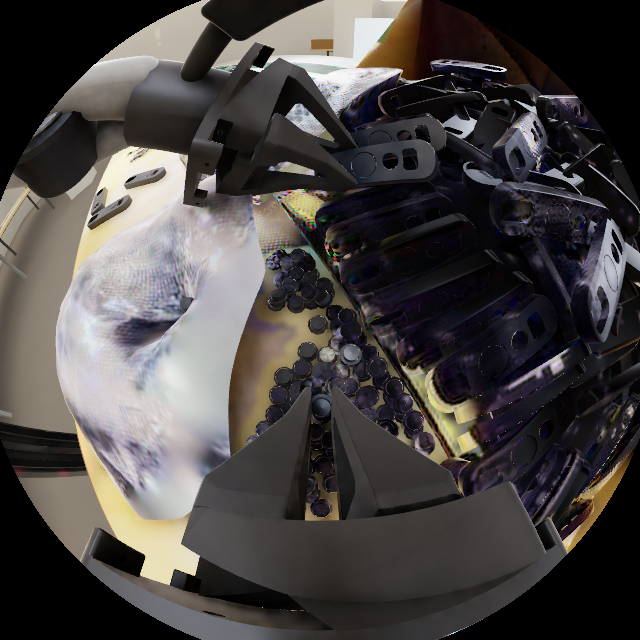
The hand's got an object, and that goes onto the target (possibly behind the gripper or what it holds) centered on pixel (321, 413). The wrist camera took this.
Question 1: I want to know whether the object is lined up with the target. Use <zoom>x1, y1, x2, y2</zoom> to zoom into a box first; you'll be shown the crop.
<zoom>290, 360, 390, 460</zoom>
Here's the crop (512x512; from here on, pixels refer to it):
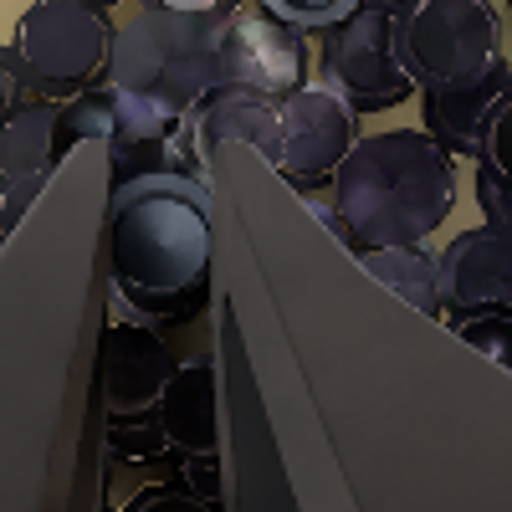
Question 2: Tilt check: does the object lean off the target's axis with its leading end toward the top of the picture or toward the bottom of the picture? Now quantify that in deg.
Up, 16°
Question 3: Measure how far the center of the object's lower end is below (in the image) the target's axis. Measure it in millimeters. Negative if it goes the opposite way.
-4.2
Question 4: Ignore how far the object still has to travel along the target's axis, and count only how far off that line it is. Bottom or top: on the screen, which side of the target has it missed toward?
top
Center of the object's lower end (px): [159, 233]
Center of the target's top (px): [159, 273]
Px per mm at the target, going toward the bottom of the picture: 8.9
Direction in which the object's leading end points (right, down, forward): [-0.03, 0.13, 0.99]
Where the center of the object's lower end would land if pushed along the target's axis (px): [160, 236]
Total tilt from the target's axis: 16°
